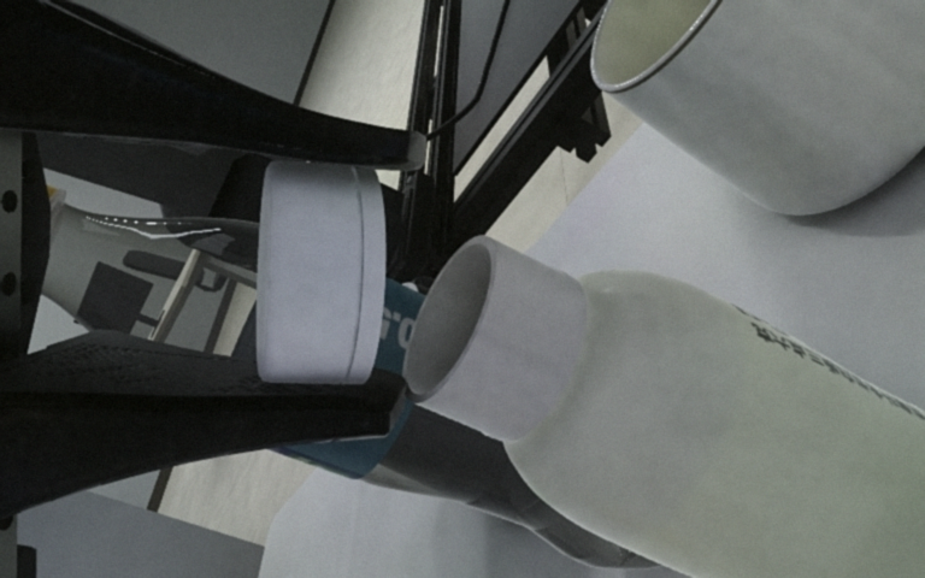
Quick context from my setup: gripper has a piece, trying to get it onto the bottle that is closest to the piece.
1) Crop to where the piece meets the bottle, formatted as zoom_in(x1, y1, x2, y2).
zoom_in(220, 170, 580, 530)
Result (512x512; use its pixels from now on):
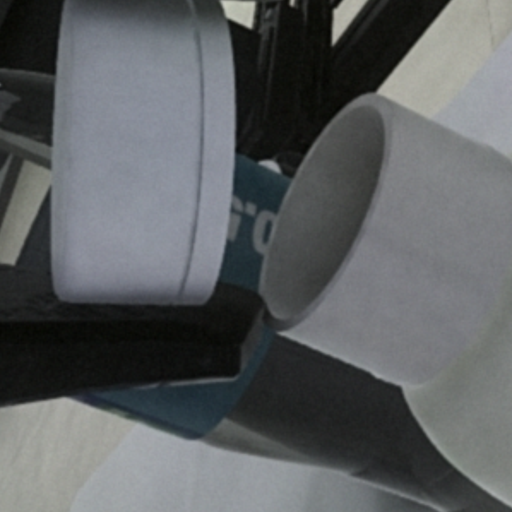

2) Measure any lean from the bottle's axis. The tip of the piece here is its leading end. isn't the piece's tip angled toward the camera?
yes

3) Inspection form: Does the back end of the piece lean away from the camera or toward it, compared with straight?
The back end leans 2° away from the camera.

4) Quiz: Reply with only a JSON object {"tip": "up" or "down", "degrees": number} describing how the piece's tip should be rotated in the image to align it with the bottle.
{"tip": "down", "degrees": 22}

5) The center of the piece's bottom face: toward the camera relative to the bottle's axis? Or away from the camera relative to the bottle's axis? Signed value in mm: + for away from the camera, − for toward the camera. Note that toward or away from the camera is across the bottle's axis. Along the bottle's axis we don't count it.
+2.6

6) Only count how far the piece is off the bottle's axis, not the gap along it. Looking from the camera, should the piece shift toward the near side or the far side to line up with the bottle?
Near side

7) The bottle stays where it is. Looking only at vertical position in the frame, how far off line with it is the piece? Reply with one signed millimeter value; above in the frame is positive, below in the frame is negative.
+0.7 mm

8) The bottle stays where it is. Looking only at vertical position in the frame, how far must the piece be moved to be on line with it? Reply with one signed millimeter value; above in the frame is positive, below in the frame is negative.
-0.7 mm
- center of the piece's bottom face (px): [202, 150]
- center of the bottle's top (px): [321, 210]
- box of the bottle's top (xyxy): [258, 93, 392, 331]
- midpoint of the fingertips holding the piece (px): [254, 159]
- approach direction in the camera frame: [0.85, 0.40, 0.34]
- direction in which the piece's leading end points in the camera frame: [0.95, 0.04, 0.30]
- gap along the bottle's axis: 16.8 mm
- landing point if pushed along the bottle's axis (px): [317, 202]
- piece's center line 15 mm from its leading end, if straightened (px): [92, 99]
